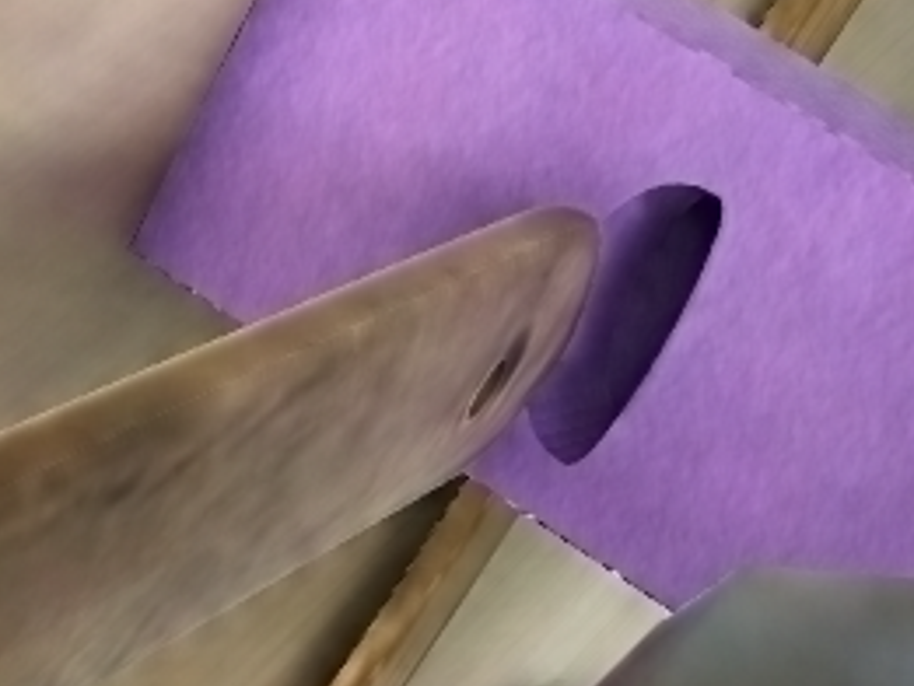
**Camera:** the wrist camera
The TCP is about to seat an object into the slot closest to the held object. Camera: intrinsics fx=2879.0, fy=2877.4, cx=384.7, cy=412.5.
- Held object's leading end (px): (521, 317)
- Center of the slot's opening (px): (611, 314)
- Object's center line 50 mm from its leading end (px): (328, 409)
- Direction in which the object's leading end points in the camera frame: [0.34, -0.17, 0.92]
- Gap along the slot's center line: 2.1 mm
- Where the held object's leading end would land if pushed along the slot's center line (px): (529, 316)
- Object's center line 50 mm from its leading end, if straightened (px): (296, 352)
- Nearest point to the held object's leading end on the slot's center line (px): (604, 315)
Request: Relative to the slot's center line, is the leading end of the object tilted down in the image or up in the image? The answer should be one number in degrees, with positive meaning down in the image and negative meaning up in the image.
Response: -5.5
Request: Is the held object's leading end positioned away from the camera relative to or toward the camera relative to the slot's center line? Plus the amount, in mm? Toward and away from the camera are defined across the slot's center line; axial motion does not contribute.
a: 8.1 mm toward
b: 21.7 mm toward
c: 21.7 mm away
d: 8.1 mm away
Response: d
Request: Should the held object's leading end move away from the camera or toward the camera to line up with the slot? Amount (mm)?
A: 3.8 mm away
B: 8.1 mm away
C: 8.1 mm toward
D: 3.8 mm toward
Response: C
